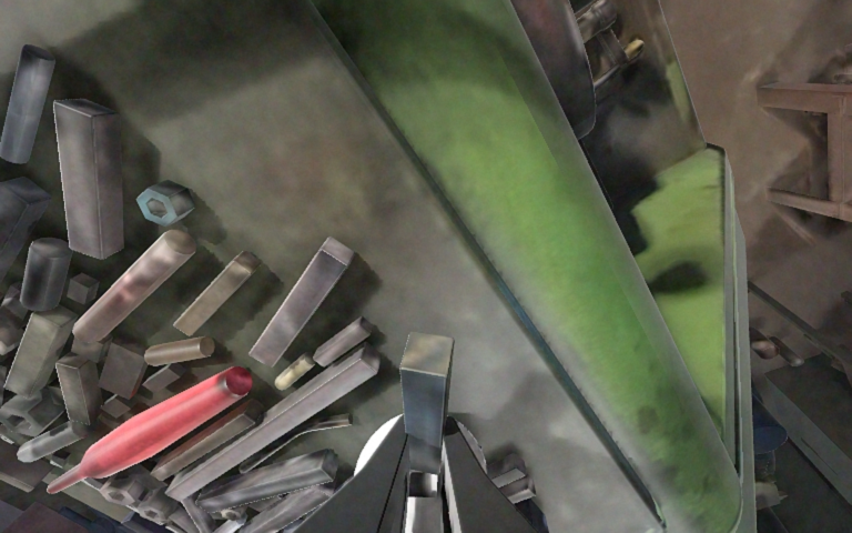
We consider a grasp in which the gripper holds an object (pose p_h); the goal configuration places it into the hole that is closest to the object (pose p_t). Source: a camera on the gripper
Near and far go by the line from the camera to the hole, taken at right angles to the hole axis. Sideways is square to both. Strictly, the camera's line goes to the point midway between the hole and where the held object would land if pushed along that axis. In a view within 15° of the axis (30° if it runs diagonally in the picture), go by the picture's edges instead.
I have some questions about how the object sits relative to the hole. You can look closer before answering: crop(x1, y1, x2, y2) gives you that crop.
crop(340, 383, 490, 533)
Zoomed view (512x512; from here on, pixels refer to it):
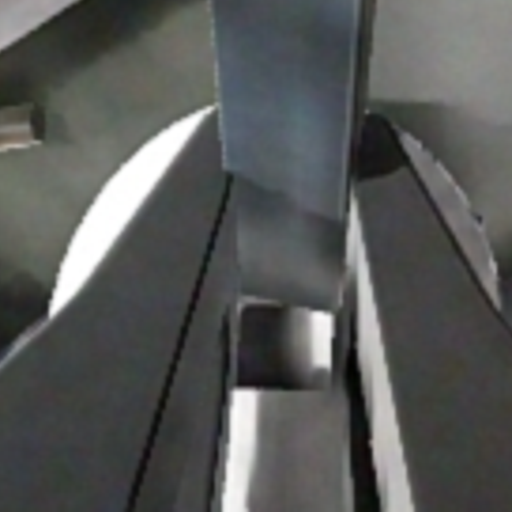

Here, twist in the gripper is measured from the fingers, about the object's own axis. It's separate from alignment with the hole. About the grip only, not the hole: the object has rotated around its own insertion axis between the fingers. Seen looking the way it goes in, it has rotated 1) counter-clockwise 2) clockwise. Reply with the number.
2

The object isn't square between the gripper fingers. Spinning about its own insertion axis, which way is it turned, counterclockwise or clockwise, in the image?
clockwise

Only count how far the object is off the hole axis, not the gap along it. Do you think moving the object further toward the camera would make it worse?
No

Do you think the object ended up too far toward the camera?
No

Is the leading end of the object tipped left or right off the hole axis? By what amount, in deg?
6° left

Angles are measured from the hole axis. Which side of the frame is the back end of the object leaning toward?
Right

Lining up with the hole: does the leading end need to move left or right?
left

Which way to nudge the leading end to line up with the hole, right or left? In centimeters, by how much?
0.41 cm left

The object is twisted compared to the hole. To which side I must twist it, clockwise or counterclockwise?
Counterclockwise

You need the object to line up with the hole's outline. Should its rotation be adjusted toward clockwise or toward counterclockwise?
It should be adjusted toward counterclockwise.
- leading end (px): (296, 249)
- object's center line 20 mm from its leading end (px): (297, 161)
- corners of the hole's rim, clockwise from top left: (218, 253), (332, 253), (331, 390), (208, 389)
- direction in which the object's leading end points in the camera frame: [0.00, 0.72, 0.69]
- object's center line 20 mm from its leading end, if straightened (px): (270, 164)
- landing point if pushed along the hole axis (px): (300, 265)
